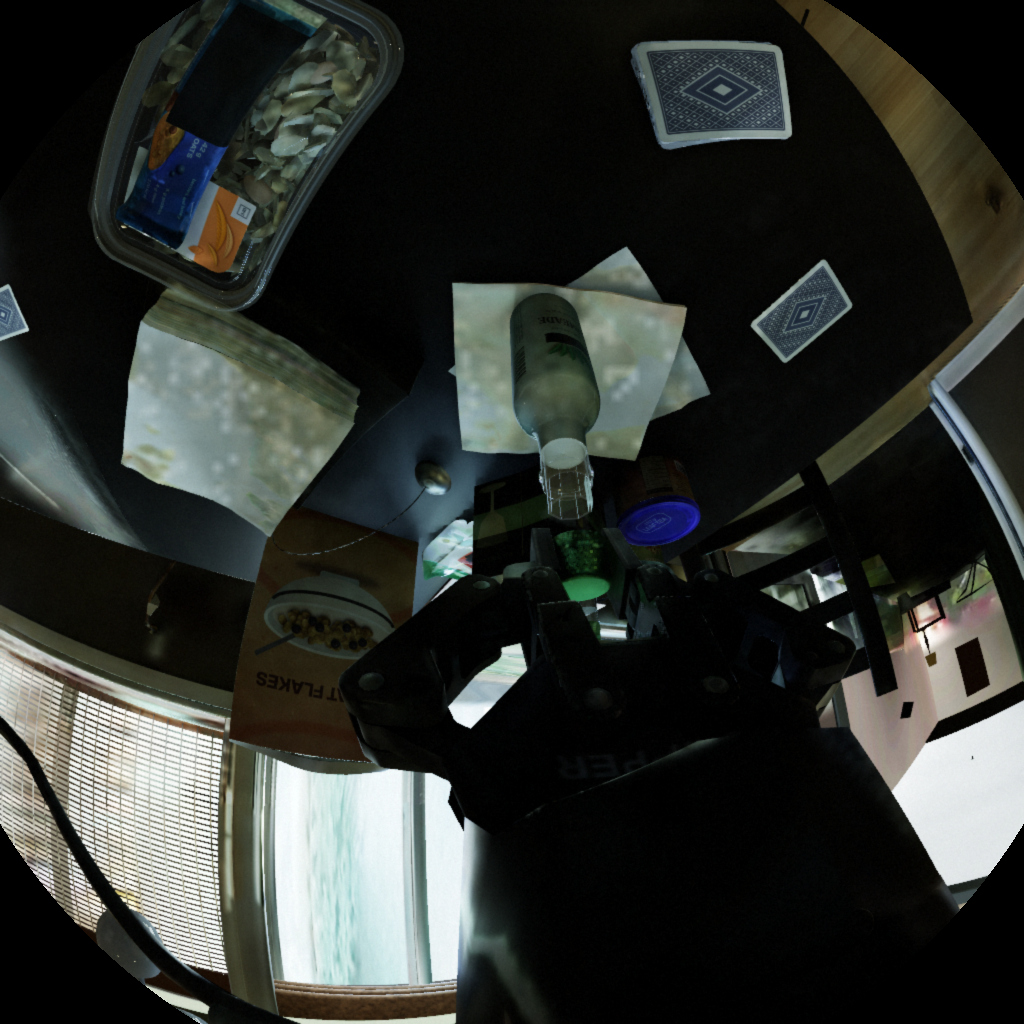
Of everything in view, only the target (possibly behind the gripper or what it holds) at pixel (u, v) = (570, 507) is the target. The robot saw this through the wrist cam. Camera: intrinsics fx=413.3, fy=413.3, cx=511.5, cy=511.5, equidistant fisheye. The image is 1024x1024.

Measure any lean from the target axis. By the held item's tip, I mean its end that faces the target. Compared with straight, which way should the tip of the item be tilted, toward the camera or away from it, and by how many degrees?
Toward the camera, 2°
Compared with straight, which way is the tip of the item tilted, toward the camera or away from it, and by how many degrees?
Away from the camera, 2°
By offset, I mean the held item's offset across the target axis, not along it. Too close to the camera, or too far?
Too close.
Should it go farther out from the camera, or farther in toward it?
Farther out from the camera, 3.0 mm.
